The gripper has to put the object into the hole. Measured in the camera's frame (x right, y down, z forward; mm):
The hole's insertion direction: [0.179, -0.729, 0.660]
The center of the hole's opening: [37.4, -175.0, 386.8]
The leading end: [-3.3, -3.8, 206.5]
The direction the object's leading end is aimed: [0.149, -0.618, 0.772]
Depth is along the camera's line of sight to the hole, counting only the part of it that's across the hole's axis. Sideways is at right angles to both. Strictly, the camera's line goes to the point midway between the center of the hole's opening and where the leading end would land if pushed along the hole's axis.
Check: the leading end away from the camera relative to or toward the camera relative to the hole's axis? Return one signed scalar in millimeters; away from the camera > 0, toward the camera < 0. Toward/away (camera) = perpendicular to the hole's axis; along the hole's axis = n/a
-19
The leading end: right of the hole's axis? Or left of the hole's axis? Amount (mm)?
1 mm right
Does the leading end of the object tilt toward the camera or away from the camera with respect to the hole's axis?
Away
